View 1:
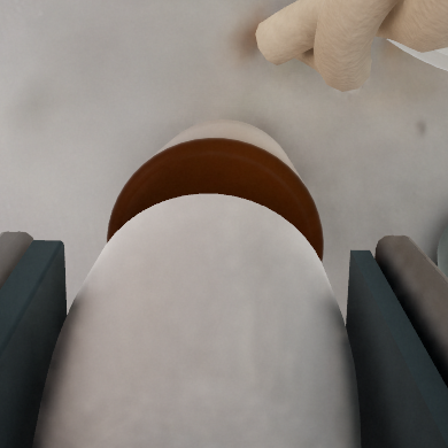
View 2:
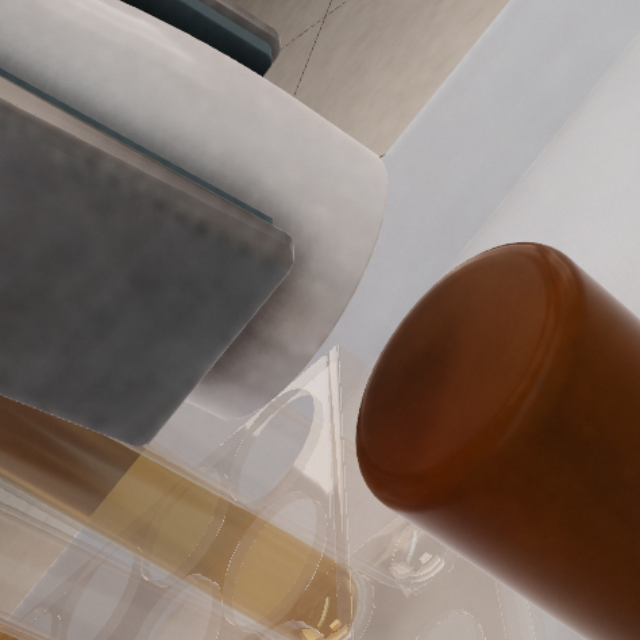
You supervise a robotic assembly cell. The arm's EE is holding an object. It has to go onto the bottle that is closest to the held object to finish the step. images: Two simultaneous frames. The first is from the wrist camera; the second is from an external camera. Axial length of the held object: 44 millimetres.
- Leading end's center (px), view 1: (208, 311)
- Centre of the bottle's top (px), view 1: (216, 250)
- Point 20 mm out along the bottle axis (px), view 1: (213, 287)
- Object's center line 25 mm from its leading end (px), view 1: (199, 423)
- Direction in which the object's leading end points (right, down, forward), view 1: [0.02, -0.22, 0.97]
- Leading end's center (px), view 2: (296, 282)
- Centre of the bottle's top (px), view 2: (449, 358)
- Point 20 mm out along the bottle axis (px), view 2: (306, 250)
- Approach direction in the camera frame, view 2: [0.69, 0.59, 0.42]
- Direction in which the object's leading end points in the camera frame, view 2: [0.77, 0.51, 0.38]
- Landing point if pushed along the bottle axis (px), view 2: (424, 375)
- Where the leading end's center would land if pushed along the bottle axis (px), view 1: (212, 274)

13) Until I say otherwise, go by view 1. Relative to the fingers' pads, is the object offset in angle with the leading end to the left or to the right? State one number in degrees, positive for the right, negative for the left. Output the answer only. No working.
2

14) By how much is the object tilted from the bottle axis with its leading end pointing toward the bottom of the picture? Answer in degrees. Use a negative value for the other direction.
-6

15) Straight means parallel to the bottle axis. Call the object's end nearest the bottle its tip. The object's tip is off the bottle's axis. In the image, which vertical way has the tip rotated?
Up

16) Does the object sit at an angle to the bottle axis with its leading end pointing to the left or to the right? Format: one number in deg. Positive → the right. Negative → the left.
0

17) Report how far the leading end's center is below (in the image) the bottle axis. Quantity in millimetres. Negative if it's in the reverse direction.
3.5

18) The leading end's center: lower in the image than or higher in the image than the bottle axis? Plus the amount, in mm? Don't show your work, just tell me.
Lower, 3.5 mm

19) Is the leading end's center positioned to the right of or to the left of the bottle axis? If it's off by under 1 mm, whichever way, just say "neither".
neither

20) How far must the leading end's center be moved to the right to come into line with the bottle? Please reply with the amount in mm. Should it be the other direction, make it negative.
0.6
